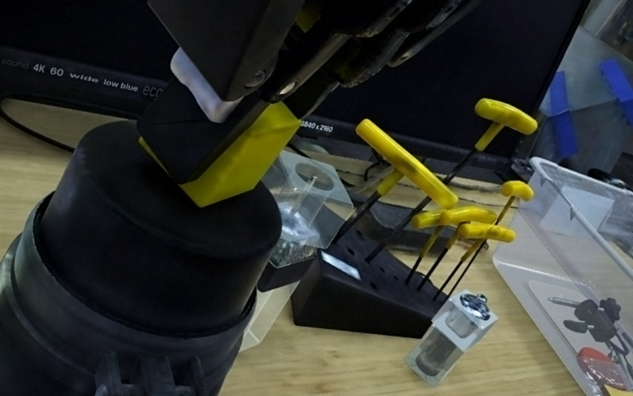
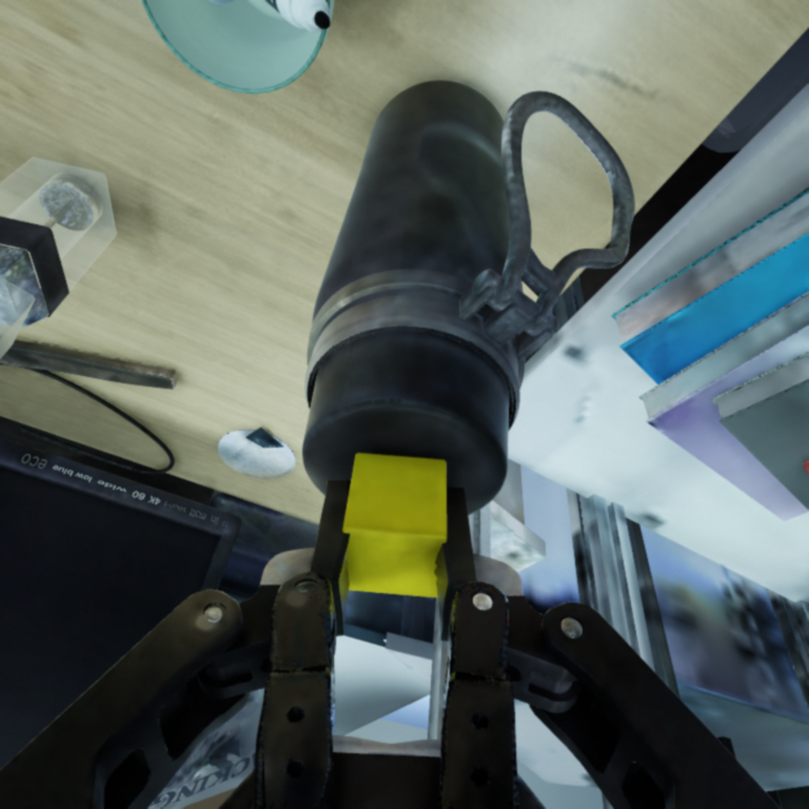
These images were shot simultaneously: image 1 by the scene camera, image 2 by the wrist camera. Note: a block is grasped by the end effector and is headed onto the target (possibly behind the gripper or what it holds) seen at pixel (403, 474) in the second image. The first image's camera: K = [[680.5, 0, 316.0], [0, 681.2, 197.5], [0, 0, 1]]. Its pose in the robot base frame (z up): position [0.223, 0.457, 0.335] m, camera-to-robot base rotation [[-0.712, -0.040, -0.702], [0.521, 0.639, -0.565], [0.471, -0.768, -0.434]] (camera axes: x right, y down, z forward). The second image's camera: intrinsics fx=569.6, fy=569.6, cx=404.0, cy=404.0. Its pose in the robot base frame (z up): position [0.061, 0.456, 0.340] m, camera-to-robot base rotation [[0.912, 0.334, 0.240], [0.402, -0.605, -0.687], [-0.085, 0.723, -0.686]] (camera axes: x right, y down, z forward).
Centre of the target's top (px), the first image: (188, 179)
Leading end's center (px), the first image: (197, 167)
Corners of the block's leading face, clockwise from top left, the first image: (136, 141), (194, 128), (253, 190), (200, 211)
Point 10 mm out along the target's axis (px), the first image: (202, 152)
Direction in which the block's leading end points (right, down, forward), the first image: [-0.57, 0.67, 0.48]
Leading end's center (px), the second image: (400, 486)
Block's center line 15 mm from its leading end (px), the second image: (396, 525)
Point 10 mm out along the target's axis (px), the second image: (400, 502)
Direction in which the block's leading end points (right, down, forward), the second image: [0.07, -0.62, 0.78]
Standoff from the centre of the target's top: 4.9 mm
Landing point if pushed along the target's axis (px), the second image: (401, 473)
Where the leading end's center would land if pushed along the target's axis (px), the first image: (190, 180)
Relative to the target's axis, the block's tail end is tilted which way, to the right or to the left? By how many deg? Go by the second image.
0°
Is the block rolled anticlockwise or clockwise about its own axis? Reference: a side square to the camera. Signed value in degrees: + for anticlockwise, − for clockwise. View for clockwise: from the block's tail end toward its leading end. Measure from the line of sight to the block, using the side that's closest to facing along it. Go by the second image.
3
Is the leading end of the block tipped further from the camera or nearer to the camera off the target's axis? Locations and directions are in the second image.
Further
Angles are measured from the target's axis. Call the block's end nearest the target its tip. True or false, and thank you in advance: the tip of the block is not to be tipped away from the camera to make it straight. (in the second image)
True
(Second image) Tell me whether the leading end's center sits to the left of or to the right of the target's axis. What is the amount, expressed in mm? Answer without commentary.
0.5 mm left
